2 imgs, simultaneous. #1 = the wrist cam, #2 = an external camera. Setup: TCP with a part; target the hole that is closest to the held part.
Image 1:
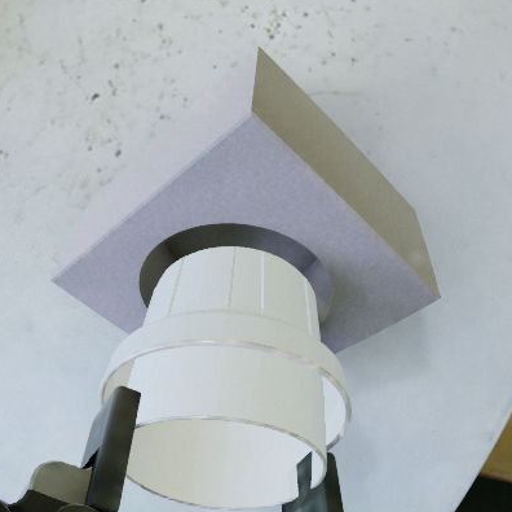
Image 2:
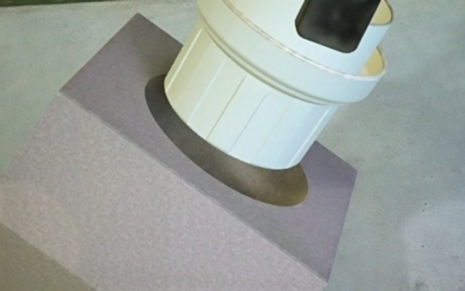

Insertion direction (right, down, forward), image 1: [0.12, -0.52, 0.84]
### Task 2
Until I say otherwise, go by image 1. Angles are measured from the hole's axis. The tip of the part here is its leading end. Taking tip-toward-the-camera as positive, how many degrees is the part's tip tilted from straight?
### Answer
-4 degrees
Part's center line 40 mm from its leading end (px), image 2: (287, 32)
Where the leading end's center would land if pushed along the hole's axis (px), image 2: (220, 135)
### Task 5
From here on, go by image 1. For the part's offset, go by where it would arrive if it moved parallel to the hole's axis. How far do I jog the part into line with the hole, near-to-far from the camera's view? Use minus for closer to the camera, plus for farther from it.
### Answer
+3.5 mm
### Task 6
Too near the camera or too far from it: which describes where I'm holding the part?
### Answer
Too near the camera.
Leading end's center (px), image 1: (234, 307)
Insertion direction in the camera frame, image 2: [-0.55, 0.74, 0.38]
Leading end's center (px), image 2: (232, 119)
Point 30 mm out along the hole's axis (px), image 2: (273, 76)
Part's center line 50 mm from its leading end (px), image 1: (222, 427)
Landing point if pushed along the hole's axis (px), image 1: (236, 291)
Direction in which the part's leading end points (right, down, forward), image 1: [0.10, -0.46, 0.88]
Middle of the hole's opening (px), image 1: (234, 297)
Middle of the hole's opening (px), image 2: (228, 138)
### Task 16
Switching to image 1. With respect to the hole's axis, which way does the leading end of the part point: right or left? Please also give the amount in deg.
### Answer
Left, 1 degree
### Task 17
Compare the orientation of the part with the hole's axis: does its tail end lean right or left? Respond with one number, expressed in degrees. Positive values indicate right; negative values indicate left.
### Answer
1
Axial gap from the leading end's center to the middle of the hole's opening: 7.8 mm
